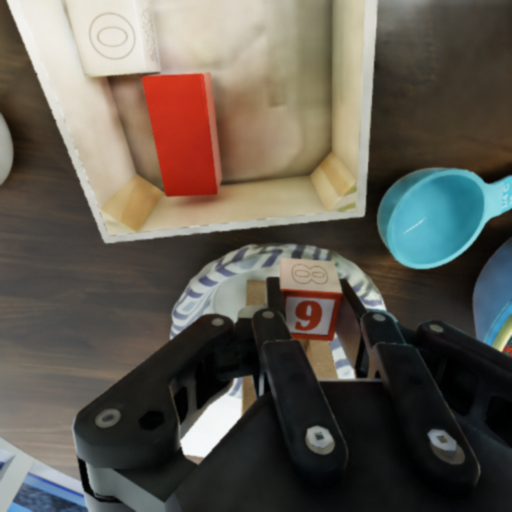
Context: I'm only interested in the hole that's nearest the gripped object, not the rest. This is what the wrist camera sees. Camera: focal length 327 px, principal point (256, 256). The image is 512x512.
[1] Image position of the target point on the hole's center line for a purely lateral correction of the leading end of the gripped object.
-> (292, 320)

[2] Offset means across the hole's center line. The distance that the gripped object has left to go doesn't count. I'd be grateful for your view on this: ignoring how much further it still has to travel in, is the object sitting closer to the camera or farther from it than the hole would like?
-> farther

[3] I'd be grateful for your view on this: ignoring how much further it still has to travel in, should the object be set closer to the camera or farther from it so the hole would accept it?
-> closer

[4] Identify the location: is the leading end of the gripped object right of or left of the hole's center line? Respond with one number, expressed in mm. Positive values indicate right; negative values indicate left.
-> 5.0

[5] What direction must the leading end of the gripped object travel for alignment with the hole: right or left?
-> Left

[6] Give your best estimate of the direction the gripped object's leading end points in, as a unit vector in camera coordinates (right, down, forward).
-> [-0.04, 0.86, 0.51]

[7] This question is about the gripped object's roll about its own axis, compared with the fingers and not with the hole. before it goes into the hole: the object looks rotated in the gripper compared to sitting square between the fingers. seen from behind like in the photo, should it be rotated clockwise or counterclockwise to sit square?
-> counterclockwise

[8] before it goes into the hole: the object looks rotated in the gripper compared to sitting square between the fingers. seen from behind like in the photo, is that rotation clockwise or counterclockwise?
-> clockwise

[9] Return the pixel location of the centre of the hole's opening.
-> (286, 357)

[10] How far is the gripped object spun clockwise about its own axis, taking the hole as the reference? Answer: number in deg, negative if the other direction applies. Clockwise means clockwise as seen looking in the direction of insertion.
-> 3

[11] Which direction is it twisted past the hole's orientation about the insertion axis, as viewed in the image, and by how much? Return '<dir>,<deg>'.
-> clockwise,3

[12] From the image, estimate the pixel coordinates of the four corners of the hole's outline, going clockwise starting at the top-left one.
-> (260, 336), (309, 338), (317, 380), (261, 378)

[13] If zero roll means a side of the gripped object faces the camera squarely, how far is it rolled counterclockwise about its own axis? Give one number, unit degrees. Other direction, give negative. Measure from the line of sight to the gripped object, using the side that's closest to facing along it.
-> 10

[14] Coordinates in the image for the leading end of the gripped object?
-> (302, 319)

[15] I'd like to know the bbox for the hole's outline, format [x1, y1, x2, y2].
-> [260, 336, 317, 380]

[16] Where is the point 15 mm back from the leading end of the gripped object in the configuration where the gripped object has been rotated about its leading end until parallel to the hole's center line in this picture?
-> (306, 297)

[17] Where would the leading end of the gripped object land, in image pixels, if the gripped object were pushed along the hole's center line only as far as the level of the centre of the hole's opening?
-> (296, 356)

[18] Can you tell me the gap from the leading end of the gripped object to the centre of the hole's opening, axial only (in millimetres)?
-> 27.9
